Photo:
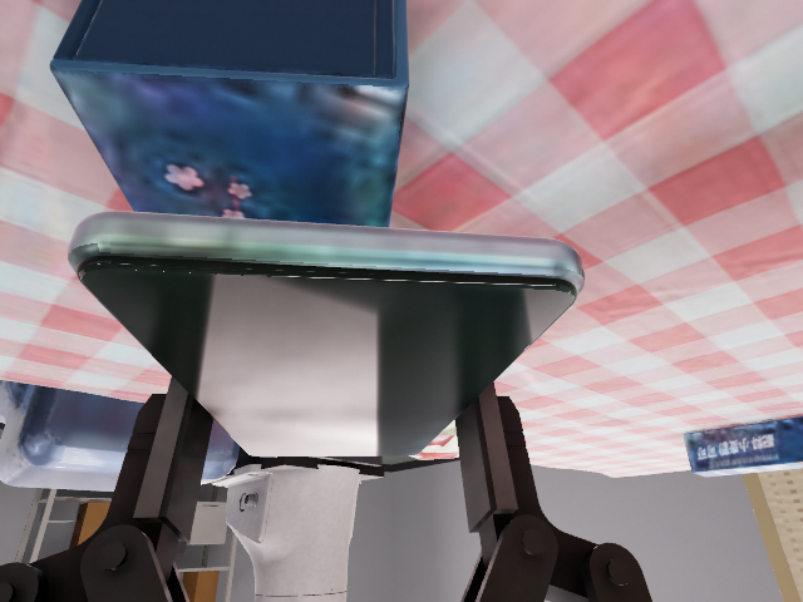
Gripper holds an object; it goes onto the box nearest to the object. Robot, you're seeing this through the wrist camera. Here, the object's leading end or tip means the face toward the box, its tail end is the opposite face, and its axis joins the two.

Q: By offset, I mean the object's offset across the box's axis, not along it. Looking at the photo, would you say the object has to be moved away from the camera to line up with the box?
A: No
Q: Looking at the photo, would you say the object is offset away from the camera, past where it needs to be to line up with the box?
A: Yes
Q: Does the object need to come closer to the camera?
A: Yes.
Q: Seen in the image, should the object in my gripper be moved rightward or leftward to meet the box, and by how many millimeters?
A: Leftward, 17.4 mm
